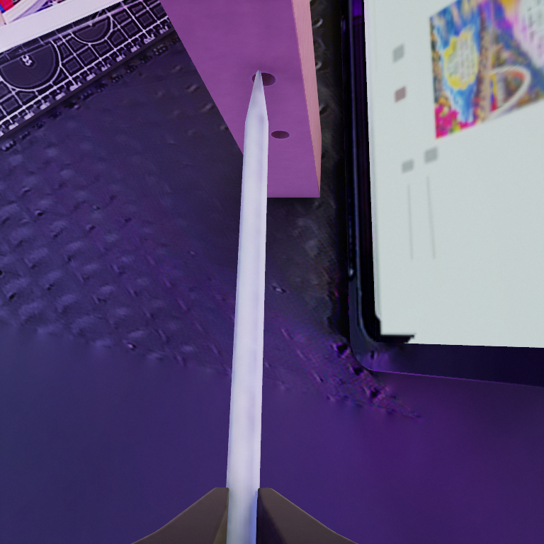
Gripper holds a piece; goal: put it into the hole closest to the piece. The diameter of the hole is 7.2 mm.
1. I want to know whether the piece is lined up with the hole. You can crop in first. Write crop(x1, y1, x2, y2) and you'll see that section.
crop(160, 20, 320, 180)
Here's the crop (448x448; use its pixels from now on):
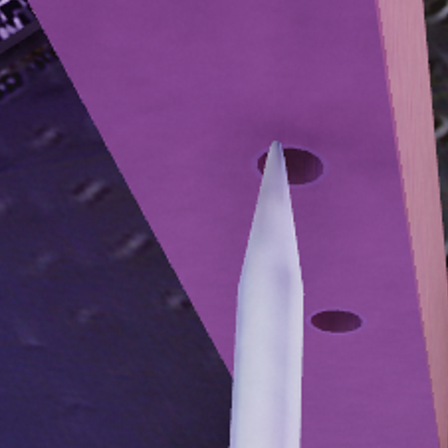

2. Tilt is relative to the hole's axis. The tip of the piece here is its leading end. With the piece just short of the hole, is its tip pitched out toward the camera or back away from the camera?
Back away from the camera

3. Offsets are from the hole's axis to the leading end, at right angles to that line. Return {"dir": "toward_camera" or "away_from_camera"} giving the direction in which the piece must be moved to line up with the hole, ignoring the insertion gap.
{"dir": "away_from_camera"}

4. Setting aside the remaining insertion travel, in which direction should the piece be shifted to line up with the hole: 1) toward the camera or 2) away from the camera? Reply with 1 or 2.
2
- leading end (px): x=276, y=144
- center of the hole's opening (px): x=290, y=166
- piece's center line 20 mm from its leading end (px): x=270, y=304
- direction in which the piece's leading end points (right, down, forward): [0.02, -0.93, 0.38]
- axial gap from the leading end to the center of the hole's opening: 1.8 mm
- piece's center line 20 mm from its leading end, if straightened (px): x=266, y=334
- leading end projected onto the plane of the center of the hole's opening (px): x=277, y=127
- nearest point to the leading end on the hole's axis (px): x=289, y=183
